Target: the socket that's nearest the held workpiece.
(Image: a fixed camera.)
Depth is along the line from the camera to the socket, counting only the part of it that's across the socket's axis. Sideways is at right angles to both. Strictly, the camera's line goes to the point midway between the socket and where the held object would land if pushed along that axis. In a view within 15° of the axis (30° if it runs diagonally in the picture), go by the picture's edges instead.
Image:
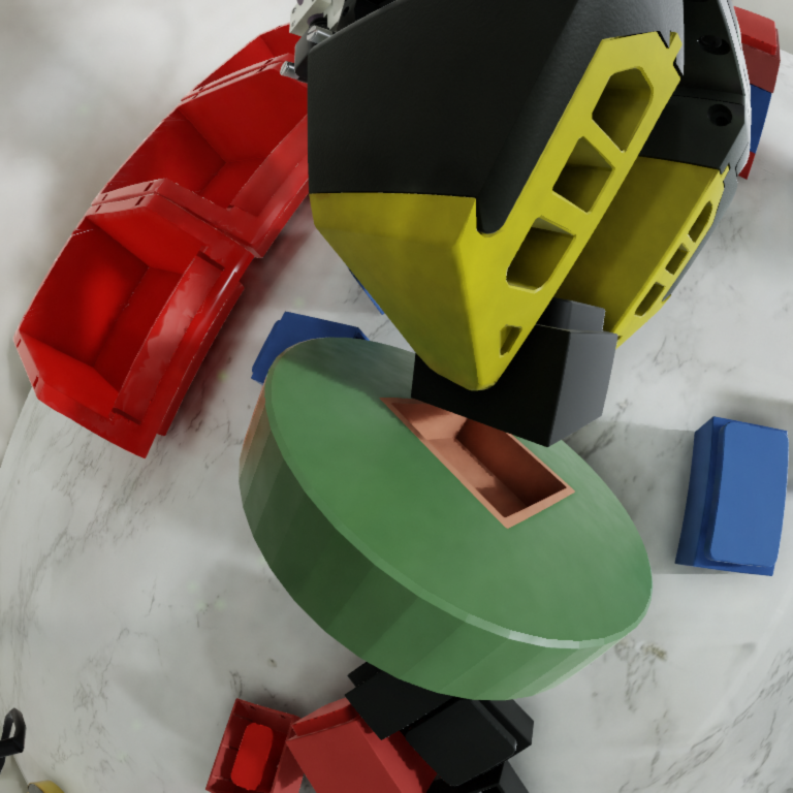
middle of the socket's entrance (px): [487, 449]
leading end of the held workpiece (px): [513, 407]
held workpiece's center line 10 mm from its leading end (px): [520, 361]
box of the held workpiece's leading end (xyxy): [409, 382, 602, 448]
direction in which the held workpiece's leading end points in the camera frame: [-0.10, 0.96, 0.27]
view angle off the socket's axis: 69 deg
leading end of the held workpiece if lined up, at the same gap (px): [514, 408]
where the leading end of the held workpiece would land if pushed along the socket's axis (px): [485, 448]
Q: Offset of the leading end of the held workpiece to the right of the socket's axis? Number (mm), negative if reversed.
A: -0.4
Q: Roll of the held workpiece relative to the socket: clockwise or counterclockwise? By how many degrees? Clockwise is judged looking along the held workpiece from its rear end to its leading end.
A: 1 deg counterclockwise
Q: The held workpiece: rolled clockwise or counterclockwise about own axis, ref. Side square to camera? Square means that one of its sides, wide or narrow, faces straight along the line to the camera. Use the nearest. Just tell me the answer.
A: clockwise
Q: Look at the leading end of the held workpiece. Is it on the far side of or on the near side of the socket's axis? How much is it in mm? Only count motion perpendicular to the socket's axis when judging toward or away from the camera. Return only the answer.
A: 0.2 mm to the far side
